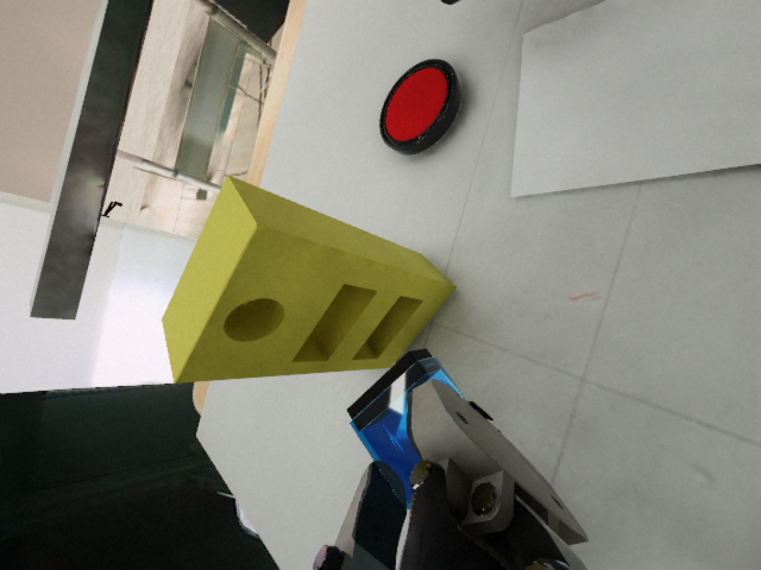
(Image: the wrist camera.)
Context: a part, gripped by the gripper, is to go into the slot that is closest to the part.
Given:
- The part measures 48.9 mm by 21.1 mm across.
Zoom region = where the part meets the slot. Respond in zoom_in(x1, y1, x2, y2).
zoom_in(220, 240, 450, 470)
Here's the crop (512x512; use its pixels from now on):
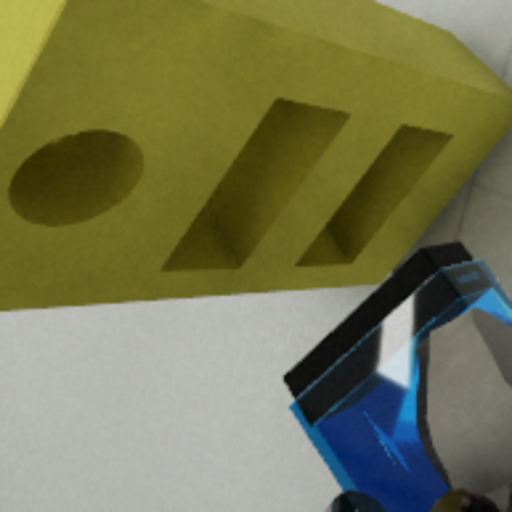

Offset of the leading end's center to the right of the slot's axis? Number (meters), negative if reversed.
0.007

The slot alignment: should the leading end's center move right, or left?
Left

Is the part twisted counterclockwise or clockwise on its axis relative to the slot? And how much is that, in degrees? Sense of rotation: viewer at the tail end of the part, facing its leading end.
2° clockwise

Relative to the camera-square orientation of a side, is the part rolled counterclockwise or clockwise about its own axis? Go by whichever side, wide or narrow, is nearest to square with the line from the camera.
Counterclockwise

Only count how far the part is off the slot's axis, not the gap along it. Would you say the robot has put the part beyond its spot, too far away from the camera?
Yes

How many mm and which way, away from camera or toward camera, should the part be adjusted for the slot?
13 mm toward the camera.

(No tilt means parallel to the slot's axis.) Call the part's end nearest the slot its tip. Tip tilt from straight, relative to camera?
10° toward the camera.

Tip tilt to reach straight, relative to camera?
10° away from the camera.
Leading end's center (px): (368, 307)
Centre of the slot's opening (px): (256, 192)
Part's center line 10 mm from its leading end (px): (394, 346)
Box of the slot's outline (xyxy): [159, 97, 352, 271]
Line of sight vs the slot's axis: 56°
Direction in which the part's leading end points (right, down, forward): [-0.55, -0.72, 0.43]
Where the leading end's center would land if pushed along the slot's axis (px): (296, 201)
